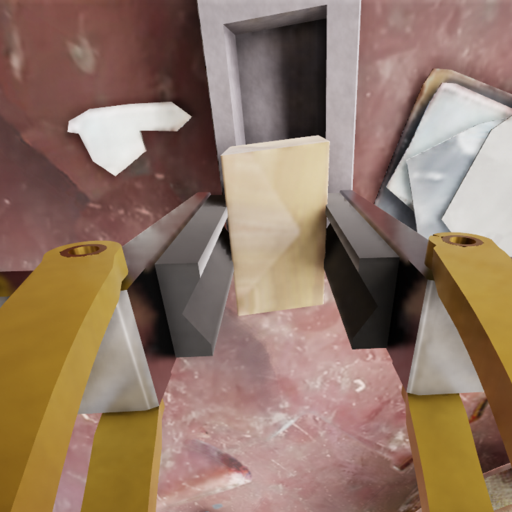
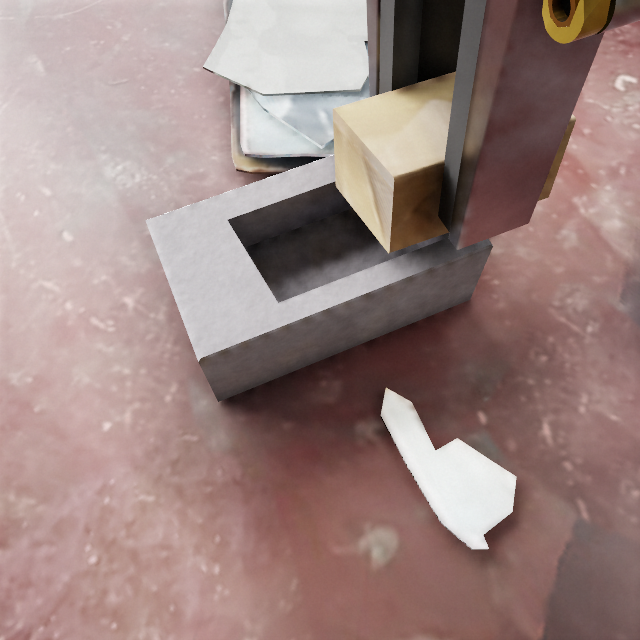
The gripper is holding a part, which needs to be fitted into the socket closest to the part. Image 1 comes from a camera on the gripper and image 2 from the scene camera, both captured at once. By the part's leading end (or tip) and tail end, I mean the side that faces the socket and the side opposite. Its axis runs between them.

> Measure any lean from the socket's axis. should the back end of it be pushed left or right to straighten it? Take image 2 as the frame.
right

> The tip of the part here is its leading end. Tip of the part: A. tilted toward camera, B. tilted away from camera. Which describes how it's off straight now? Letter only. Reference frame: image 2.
A

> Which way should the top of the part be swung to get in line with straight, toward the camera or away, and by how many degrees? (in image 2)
Toward the camera, 7°

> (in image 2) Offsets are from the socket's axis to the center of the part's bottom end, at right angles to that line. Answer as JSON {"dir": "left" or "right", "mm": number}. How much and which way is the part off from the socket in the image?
{"dir": "right", "mm": 28.6}

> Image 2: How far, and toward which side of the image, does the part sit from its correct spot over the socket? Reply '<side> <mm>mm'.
right 28.6mm

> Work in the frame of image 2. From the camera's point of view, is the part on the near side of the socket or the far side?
The far side.
